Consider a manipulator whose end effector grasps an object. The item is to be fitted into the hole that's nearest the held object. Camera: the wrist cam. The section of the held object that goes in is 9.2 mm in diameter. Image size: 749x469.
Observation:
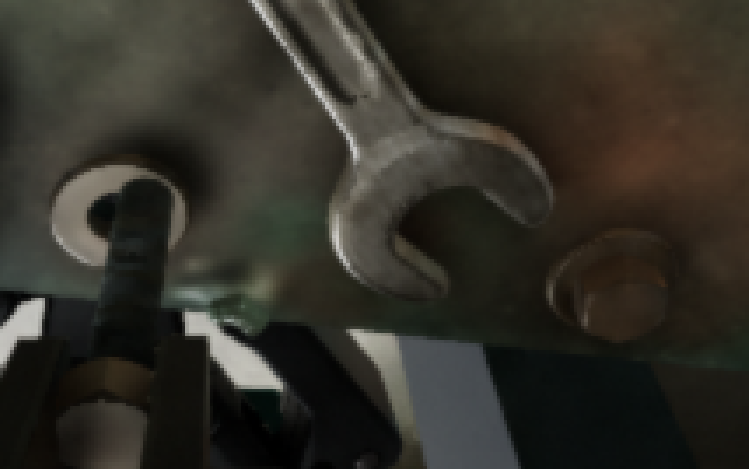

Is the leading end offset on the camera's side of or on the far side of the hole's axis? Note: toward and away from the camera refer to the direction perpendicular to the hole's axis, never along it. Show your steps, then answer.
Leading end at (147, 196), hole at (120, 217)
Gap along the axis ≈ 2.7 mm
Pushed straight in, it lands at (147, 185)
Its miss has a component of 32.8 px towards the camera
Scale that way ≈ 4.71 px/mm
Offset = 32.8 / 4.71 = 7.0 mm
=> Camera's side
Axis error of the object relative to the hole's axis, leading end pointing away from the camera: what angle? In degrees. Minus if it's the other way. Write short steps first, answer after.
If it were straight, the object would be seen about 40° from end-on
It's seen about 40° from end-on
Its rear end leans 40 - 40 = 0°
=> 0
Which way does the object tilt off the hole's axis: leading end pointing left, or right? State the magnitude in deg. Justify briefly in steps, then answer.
Leading end at (147, 196)
30 mm back along its center line: (123, 338)
If it were straight, that would be at (143, 339)
The difference has a component of 19.4 px left
At about 7.25 px/mm, that's 19.4 / 7.25 = 2.7 mm
Its rear end leans asin(2.7 / 30) = 5° that way, so its leading end points right
=> Right, 5°
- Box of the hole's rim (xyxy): [87, 191, 154, 242]
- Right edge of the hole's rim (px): (154, 217)
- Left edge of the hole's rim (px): (86, 216)
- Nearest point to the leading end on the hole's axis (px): (120, 228)
